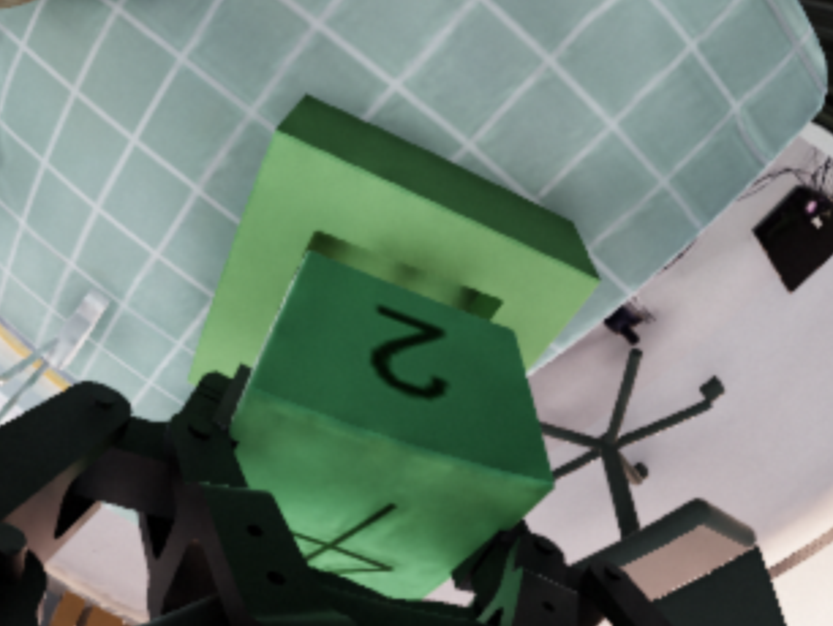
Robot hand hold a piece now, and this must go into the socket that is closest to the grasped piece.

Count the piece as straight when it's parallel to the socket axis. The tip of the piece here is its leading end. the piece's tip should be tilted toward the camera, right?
yes

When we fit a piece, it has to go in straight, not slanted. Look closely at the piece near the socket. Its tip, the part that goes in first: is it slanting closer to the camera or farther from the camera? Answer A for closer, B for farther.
B

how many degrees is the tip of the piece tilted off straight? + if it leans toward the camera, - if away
-6°

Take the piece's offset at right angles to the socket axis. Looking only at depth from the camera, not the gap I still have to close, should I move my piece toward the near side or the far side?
Toward the far side.

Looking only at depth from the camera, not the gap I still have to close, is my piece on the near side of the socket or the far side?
It's on the near side.
